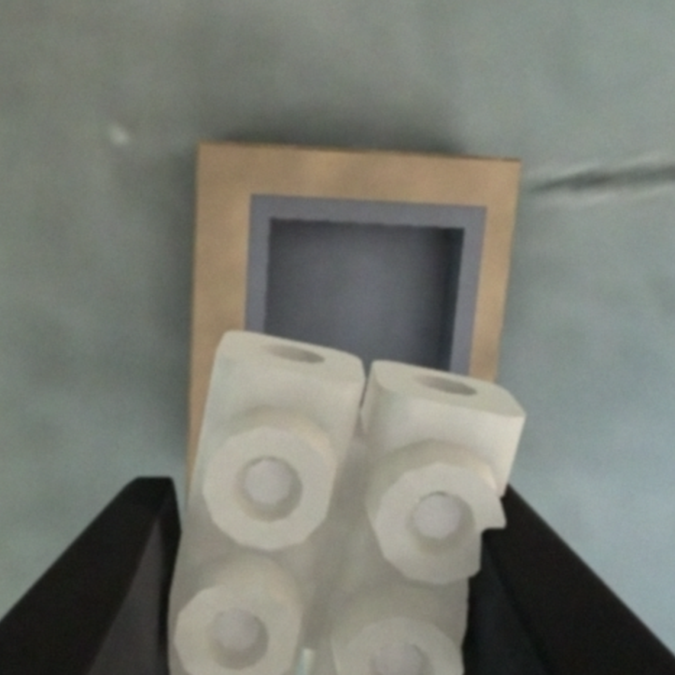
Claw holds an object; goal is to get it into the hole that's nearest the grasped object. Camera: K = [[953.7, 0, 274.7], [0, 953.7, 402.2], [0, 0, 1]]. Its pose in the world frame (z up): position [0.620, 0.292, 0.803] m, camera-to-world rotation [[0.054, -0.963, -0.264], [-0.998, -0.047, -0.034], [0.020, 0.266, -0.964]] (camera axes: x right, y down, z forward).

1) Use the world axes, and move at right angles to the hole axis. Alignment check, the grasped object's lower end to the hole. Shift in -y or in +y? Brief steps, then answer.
Move right ≈ 7.4 mm, along [0.05, -1.00, 0.00]
Move down in the image ≈ -3.5 mm, along [-1.00, -0.05, 0.00]
y: 7.4 × -1.0 + -3.5 × -0.05 = -7.2 mm
=> -y
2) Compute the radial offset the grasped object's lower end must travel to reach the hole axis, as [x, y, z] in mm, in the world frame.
[3.9, -7.2, 0.0]
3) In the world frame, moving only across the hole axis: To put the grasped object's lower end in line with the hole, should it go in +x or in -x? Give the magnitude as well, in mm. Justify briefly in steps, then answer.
Move right ≈ 7.4 mm, along [0.05, -1.00, 0.00]
Move down in the image ≈ -3.5 mm, along [-1.00, -0.05, 0.00]
x: 7.4 × 0.05 + -3.5 × -1.0 = 3.9 mm
=> +x, 3.9 mm
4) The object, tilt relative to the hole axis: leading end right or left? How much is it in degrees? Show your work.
Leading end at [331, 502]
10 mm back along its center line: [333, 554]
If it were straight, that would be at [342, 556]
The difference has a component of 8.7 px left
At about 14.86 px/mm, that's 8.7 / 14.86 = 0.6 mm
Its back end leans asin(0.6 / 10) = 3° that way, so its leading end points right
=> Right, 3 degrees
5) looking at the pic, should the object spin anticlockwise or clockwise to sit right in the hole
anticlockwise
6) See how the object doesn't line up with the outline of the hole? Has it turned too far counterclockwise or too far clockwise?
clockwise
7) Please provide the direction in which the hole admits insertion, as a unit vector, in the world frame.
[0.00, 0.00, -1.00]
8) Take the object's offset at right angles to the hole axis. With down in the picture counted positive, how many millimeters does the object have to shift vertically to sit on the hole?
-3.5 mm
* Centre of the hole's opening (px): [359, 330]
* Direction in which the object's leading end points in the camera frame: [0.04, -0.25, 0.97]
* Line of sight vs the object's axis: 20 degrees
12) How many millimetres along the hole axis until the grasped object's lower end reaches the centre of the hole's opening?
Hard to tell when looking along the axis: about 41 to 54 mm. A look from the side would help.
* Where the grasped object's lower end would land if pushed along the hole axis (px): [300, 357]
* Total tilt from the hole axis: 3 degrees
